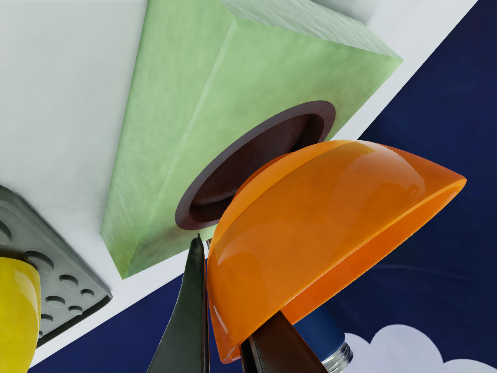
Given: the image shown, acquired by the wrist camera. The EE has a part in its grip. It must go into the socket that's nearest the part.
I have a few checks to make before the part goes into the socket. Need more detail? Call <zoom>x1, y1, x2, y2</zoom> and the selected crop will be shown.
<zoom>140, 90, 420, 370</zoom>
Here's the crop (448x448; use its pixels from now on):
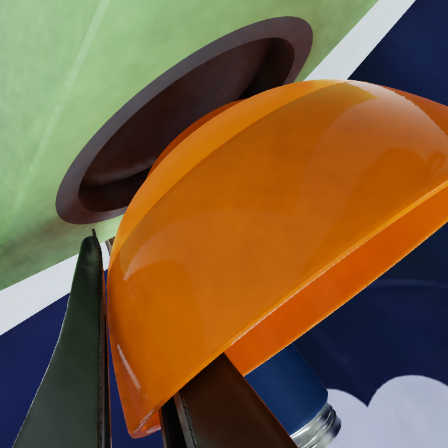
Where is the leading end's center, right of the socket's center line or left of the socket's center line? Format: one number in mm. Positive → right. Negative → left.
0.6
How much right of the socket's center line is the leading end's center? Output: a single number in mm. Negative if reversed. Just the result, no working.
0.6
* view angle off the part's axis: 64°
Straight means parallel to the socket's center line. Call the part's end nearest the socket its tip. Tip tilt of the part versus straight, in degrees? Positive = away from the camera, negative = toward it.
+12°
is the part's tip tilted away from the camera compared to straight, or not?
yes
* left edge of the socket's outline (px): (92, 211)
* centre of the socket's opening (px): (191, 135)
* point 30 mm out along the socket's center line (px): (248, 209)
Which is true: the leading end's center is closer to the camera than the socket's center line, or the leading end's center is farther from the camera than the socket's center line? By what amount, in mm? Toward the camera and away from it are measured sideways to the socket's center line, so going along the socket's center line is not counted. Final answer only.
4.1 mm farther
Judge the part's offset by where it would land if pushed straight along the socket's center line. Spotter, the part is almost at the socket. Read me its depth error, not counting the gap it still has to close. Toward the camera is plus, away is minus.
-4.1 mm
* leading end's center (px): (212, 159)
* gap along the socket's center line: 9.8 mm
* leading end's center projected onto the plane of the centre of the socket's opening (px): (195, 137)
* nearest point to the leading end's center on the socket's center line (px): (209, 158)
